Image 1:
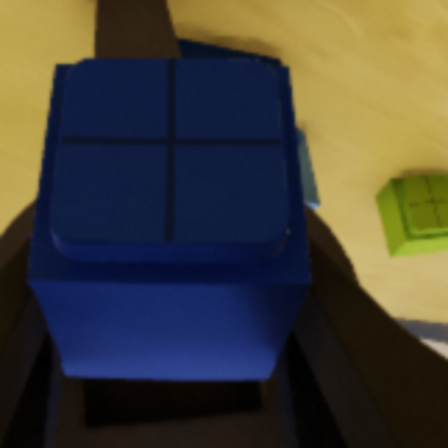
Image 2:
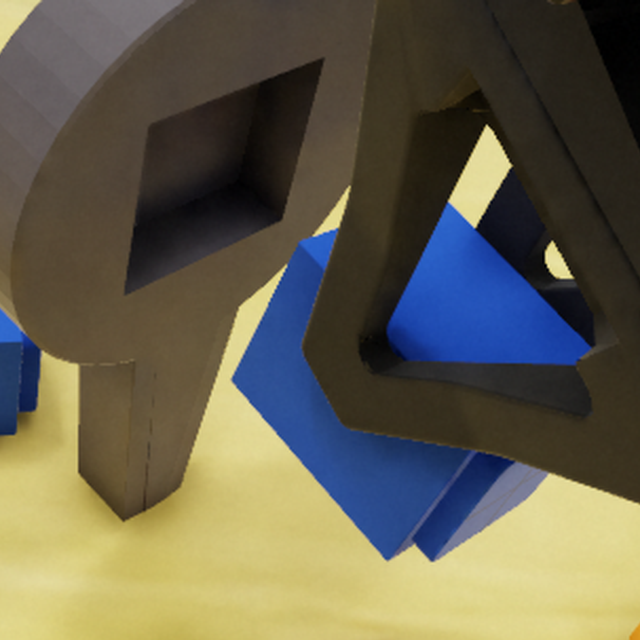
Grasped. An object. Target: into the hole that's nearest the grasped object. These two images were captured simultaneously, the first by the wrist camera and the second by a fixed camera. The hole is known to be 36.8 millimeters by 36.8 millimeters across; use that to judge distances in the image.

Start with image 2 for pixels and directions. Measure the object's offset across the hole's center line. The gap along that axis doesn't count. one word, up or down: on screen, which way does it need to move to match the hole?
up
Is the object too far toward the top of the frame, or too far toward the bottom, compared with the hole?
Too far toward the bottom
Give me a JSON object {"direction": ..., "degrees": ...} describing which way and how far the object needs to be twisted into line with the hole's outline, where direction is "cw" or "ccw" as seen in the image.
{"direction": "ccw", "degrees": 7}
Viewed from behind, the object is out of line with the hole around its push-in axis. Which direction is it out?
Clockwise
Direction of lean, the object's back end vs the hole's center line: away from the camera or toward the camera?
Away
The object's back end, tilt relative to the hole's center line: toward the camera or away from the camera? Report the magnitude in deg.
3° away
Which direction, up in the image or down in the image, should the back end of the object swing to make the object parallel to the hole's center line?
Up
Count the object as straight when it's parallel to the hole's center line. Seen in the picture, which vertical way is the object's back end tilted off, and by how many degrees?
Down, 5°
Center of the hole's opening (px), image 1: (165, 330)
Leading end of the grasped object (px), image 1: (169, 288)
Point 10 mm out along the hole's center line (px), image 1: (164, 317)
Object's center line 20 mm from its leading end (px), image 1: (170, 233)
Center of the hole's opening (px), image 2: (223, 177)
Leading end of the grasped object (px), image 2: (333, 285)
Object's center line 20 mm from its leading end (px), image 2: (416, 374)
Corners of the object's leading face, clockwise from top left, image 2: (298, 241), (439, 189), (362, 320), (228, 380)
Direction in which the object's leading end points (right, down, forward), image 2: [-0.65, -0.71, 0.28]
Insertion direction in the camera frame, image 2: [-0.70, -0.64, 0.32]
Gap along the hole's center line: 28 mm
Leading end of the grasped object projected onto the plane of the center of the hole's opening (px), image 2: (217, 179)
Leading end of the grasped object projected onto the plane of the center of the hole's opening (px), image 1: (171, 330)
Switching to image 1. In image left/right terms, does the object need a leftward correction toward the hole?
Yes
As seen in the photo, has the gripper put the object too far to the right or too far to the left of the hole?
It has put it too far to the right.
